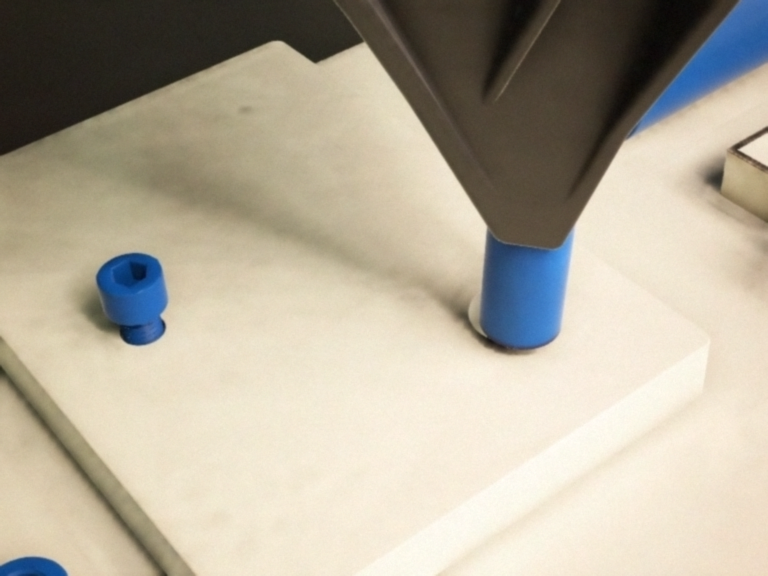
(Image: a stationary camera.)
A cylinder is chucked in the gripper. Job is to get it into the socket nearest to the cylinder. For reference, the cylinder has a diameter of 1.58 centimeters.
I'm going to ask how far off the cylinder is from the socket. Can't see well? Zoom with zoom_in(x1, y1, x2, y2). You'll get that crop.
zoom_in(440, 210, 670, 440)
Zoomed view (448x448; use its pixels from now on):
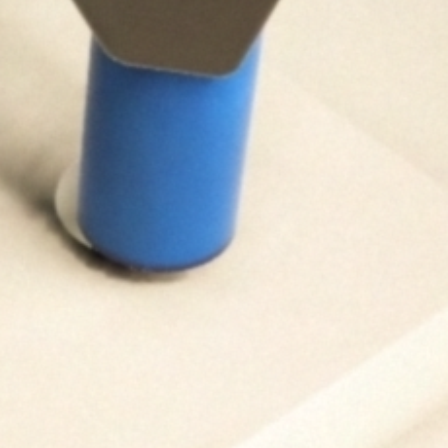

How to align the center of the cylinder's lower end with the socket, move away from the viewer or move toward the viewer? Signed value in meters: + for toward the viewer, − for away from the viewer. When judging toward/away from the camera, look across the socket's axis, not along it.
-0.006

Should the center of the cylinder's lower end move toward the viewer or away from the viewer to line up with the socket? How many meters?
0.006 m away

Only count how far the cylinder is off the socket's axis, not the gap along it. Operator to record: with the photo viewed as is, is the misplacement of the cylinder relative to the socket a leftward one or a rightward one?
Rightward

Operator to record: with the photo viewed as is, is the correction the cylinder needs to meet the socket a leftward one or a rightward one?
Leftward

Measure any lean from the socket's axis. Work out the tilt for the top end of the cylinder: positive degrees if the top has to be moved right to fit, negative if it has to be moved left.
-3.9°

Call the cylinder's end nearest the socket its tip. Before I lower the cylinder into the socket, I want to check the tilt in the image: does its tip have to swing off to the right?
Yes

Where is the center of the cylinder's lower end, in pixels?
(155, 220)

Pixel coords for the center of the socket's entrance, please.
(141, 199)

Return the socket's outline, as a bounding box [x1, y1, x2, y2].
[56, 143, 226, 257]

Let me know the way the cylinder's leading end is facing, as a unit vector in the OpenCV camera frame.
[-0.02, 0.75, 0.66]

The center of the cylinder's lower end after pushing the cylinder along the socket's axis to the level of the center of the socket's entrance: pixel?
(155, 238)
